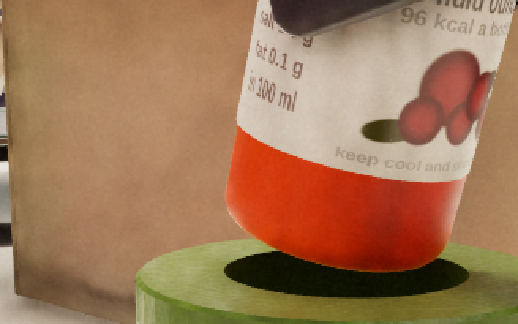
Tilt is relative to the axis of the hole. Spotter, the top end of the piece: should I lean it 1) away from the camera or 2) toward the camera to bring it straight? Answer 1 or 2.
1
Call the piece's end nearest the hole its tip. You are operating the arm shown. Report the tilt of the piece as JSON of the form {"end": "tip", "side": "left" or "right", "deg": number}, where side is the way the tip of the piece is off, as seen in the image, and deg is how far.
{"end": "tip", "side": "left", "deg": 11.6}
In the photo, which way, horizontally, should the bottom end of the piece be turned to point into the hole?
Right
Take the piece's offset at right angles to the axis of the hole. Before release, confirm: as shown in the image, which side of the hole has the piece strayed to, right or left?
Left
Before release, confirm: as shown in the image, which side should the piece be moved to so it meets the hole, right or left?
Right
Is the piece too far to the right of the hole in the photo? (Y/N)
N
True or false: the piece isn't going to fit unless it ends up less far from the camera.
True
